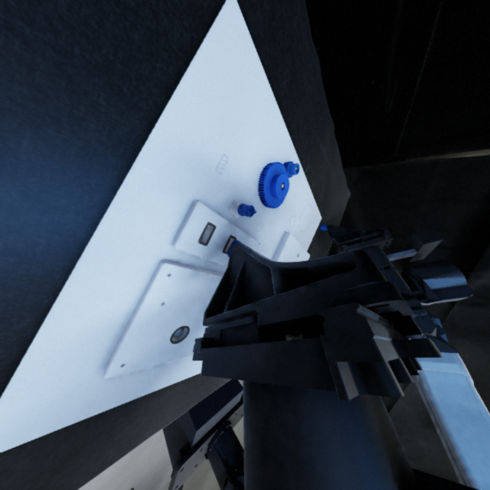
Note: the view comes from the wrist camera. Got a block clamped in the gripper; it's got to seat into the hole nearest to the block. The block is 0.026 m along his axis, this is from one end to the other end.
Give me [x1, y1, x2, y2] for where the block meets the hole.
[170, 200, 270, 300]
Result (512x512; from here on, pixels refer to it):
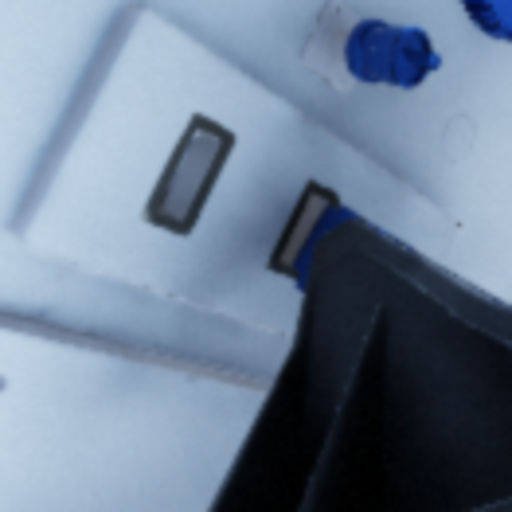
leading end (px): (321, 241)
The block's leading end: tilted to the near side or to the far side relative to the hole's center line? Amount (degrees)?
far side, 15°
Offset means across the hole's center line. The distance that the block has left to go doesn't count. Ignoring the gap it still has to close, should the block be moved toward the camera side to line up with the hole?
No
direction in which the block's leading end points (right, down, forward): [-0.45, -0.31, 0.84]
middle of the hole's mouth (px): (309, 234)
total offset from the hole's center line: 2.1 mm
